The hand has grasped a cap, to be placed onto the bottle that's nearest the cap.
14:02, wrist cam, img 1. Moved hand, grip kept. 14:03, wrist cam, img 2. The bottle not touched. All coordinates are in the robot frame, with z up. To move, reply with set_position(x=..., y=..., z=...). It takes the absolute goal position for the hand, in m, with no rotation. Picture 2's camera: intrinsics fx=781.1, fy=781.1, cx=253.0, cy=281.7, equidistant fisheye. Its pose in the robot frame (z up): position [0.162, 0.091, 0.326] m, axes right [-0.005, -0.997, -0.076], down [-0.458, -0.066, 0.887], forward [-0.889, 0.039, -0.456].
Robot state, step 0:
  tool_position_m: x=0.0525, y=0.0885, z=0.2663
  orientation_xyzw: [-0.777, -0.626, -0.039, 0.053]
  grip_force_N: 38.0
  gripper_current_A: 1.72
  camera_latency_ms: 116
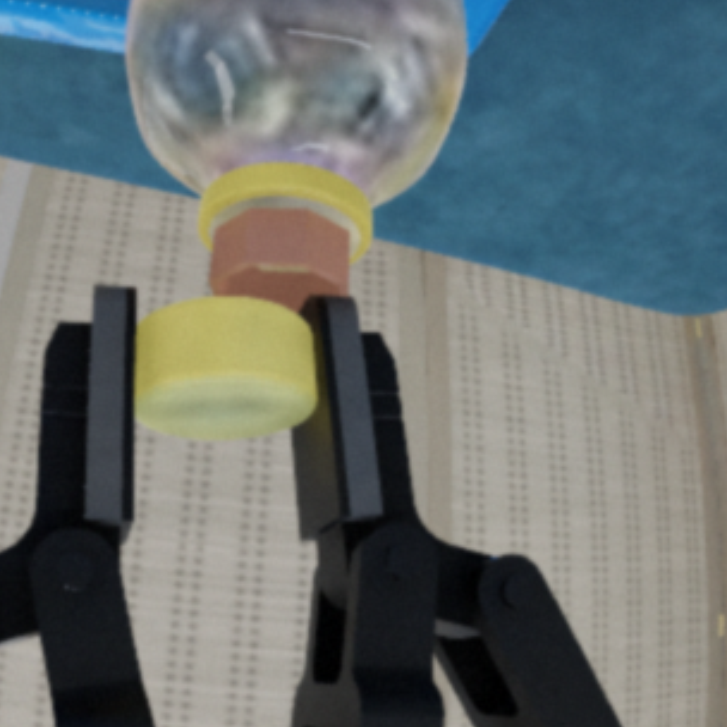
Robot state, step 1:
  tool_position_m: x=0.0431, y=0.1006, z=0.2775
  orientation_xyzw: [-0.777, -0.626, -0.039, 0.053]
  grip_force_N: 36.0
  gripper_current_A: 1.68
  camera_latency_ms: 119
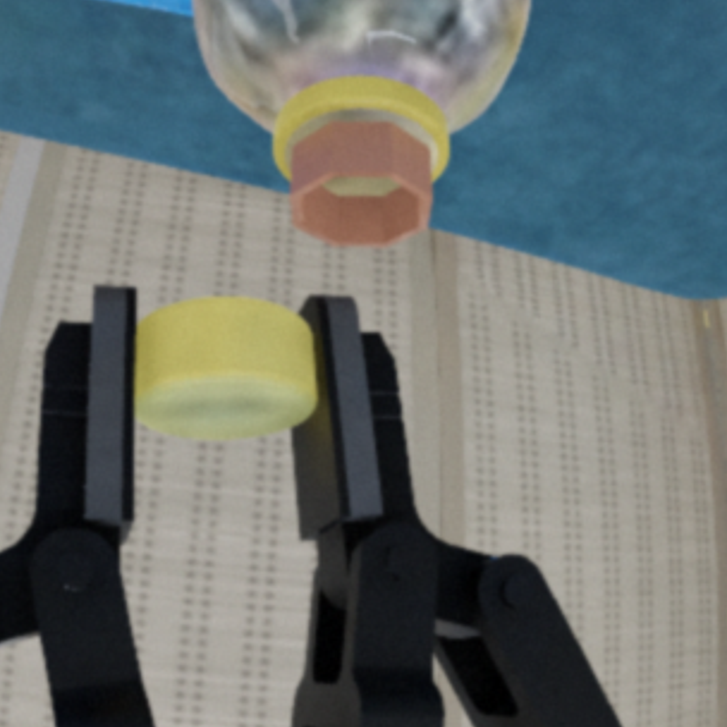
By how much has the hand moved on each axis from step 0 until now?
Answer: x=-0.0094, y=0.0121, z=0.0112
